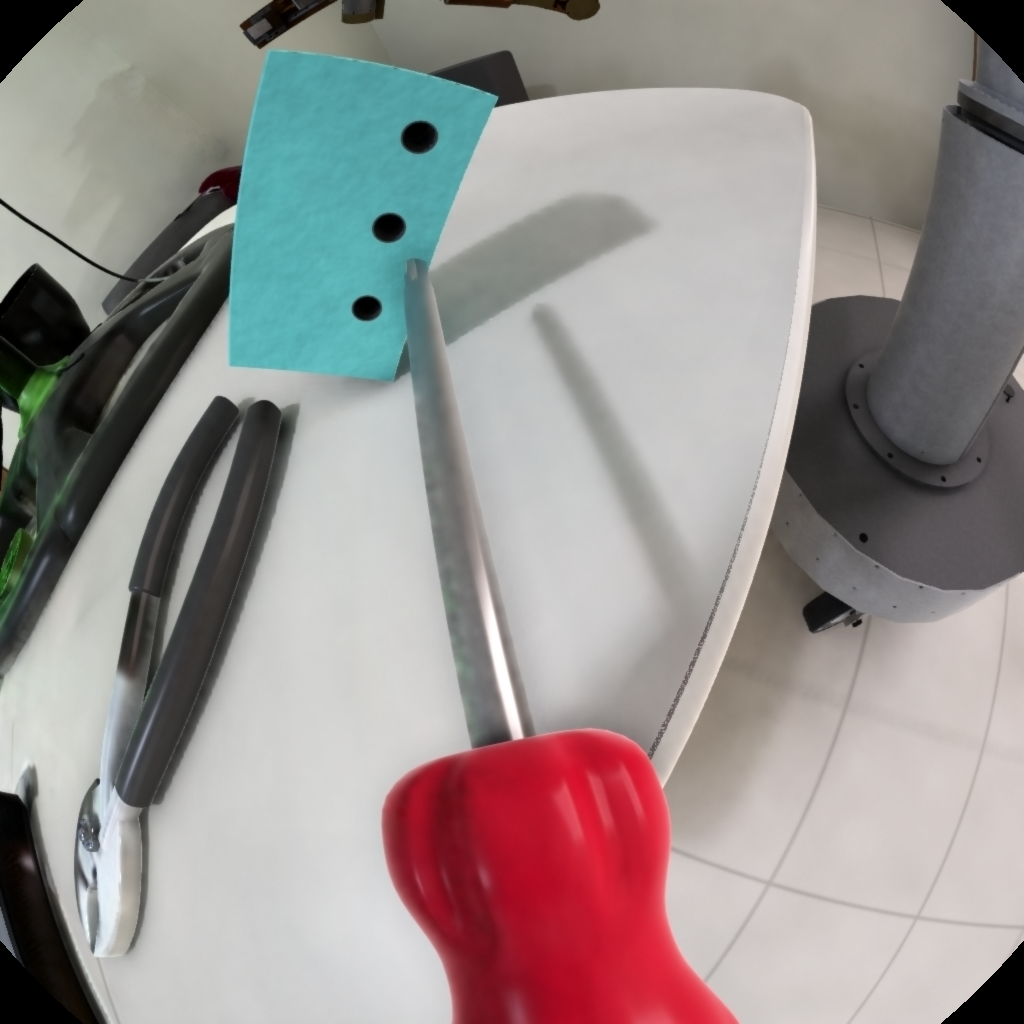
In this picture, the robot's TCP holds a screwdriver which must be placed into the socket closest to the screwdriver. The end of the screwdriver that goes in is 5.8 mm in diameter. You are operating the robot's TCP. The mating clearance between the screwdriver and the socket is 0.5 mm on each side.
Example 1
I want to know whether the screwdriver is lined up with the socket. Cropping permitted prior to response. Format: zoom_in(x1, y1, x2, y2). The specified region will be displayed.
zoom_in(290, 170, 480, 360)
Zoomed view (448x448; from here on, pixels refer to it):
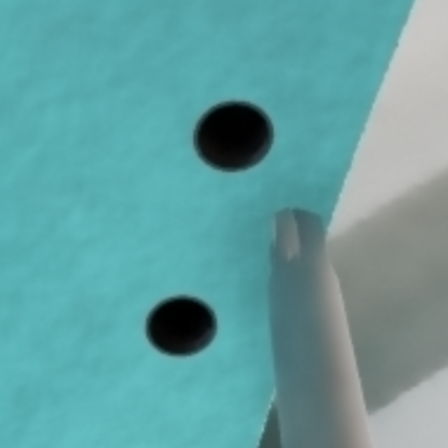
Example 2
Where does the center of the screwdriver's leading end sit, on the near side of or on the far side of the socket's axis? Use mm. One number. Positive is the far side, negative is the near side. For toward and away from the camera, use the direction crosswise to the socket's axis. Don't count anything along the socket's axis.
5
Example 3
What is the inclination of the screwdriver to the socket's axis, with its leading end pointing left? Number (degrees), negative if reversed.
0
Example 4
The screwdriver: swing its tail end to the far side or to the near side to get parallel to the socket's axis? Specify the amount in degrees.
Far side, 1 degree
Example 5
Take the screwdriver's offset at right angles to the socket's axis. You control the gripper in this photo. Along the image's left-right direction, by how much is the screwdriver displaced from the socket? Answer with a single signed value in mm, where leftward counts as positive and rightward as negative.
-5 mm
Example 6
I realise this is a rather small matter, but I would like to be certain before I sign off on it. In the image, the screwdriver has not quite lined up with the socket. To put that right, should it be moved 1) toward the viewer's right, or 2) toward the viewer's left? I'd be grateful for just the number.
2
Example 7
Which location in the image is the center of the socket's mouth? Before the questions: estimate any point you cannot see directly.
(233, 136)
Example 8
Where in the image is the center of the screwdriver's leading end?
(291, 213)
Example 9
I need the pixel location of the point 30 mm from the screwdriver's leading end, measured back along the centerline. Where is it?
(315, 379)
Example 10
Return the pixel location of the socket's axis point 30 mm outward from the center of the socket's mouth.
(238, 276)
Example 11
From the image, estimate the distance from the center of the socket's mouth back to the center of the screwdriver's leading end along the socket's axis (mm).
8 mm
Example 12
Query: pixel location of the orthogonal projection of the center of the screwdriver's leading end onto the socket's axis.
(234, 166)
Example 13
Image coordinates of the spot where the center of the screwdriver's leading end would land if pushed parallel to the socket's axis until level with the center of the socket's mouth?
(287, 180)
